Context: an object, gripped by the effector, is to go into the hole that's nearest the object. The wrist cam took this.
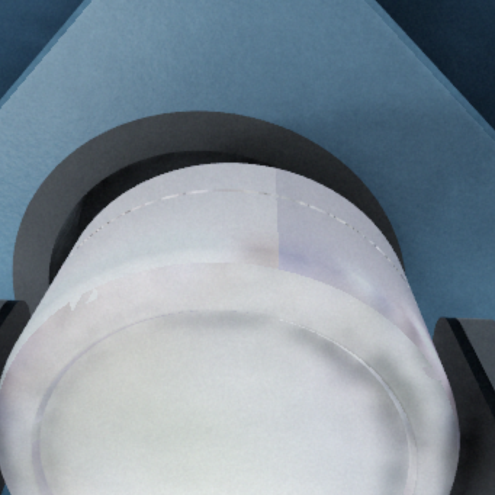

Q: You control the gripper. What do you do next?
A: Shift the object 6 mm left and 7 mm away from the camera. Then guide it straight in.

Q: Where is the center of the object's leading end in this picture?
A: (233, 320)

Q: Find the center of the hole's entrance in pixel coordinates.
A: (205, 300)

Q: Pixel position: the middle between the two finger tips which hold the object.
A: (228, 369)

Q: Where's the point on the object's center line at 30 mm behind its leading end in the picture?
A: (222, 462)

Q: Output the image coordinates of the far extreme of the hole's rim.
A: (188, 422)

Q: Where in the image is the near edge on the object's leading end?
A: (259, 162)

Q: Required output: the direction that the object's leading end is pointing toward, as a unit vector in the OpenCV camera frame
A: [0.05, -0.37, 0.93]

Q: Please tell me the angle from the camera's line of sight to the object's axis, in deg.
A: 35 deg

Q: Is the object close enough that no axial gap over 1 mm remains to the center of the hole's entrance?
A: no

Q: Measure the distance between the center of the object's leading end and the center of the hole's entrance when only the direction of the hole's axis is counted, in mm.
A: 15 mm

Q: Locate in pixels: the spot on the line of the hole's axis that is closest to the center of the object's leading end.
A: (196, 348)

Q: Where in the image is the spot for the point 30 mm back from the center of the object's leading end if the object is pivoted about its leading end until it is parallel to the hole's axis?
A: (218, 461)
